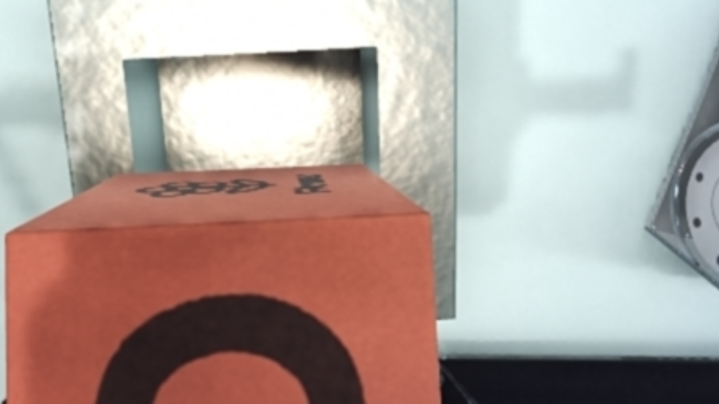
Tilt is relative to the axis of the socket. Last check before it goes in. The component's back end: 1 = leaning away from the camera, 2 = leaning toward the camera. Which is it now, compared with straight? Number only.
2
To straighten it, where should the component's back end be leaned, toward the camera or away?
It should be leaned away from the camera.
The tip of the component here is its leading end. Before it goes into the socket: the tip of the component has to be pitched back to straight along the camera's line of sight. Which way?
Toward the lens
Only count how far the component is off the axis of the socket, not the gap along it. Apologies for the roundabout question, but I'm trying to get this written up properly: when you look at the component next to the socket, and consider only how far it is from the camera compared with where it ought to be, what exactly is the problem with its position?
It's too far from the camera
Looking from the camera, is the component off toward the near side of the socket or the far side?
Far side
